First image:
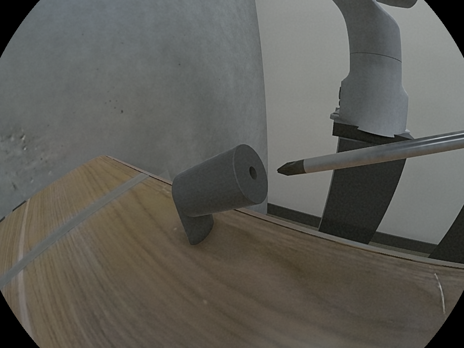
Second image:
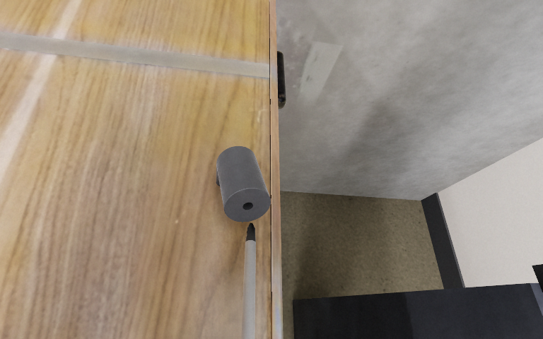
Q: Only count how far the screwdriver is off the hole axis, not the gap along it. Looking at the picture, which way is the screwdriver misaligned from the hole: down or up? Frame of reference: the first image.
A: Down
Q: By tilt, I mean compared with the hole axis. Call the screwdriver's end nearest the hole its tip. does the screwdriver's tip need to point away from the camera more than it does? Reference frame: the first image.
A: no
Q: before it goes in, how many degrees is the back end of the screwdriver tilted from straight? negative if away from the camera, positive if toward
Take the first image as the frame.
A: +10°
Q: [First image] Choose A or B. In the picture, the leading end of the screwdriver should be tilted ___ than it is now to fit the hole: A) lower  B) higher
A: A
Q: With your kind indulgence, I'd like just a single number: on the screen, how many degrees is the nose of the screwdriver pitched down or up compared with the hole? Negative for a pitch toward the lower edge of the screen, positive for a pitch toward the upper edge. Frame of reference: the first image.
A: +7°
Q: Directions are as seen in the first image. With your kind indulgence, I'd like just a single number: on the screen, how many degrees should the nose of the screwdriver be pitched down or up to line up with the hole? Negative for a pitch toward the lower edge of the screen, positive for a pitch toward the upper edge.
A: -7°
